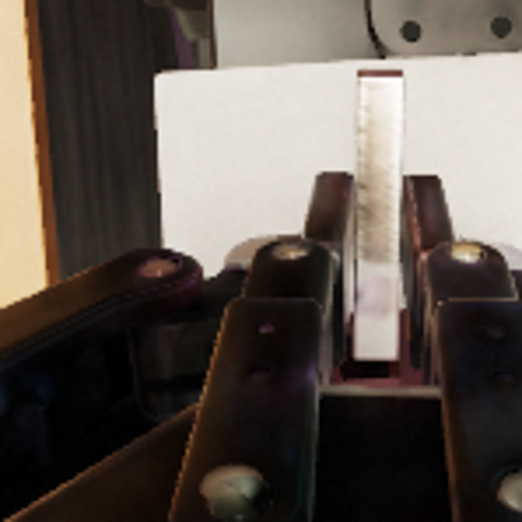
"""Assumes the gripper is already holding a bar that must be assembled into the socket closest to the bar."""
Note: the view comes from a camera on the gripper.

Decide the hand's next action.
Tilt the bar's back end 11 degrees closer to the camera, pivoting on its leading end. Turn it 8 degrees counterclockwise, as seen from its back end. Move the bar 1.6 mm left. Then guide it straight in.

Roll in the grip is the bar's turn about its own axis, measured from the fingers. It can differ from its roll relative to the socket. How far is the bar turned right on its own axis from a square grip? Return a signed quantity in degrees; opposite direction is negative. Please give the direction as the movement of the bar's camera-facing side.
1
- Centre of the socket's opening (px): (367, 355)
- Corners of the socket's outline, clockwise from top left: (333, 335), (390, 331), (403, 376), (342, 381)
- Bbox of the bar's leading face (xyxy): [352, 337, 398, 362]
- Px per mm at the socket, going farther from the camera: 3.0
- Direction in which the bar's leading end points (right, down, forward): [-0.01, 0.98, 0.20]
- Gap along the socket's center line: 1.3 mm
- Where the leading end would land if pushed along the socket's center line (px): (375, 354)
